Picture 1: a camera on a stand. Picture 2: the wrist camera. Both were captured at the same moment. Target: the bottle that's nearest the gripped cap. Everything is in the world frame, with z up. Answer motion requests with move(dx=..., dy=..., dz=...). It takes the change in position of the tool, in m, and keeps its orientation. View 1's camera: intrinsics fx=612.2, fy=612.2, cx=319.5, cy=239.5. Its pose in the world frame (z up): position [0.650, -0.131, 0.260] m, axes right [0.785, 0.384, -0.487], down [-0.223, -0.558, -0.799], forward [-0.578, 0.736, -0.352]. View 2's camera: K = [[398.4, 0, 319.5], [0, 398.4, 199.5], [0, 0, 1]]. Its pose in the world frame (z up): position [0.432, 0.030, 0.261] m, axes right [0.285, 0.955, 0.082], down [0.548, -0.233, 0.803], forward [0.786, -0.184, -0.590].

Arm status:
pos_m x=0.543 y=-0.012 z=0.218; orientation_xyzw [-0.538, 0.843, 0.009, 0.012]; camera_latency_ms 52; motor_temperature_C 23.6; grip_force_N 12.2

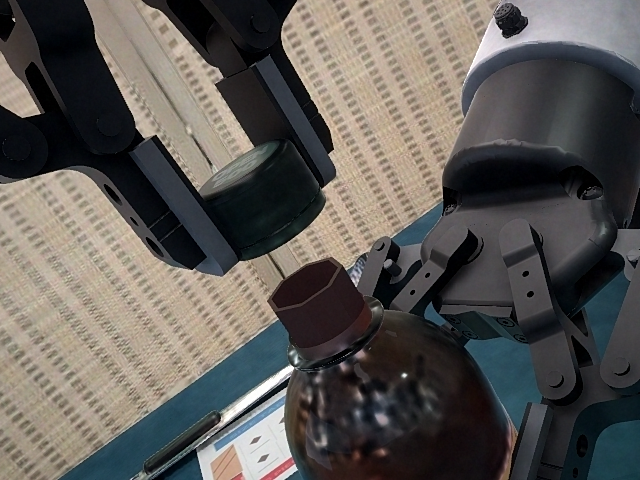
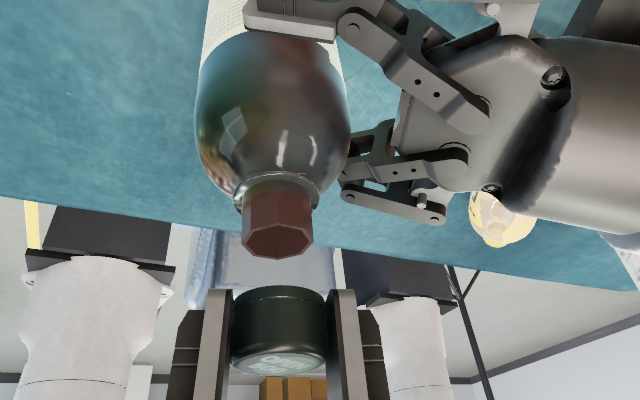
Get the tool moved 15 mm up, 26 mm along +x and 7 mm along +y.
move(dx=0.026, dy=0.007, dz=0.015)
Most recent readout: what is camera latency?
52 ms
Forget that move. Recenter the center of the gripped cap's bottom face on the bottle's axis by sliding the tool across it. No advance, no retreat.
move(dx=-0.005, dy=0.002, dz=0.000)
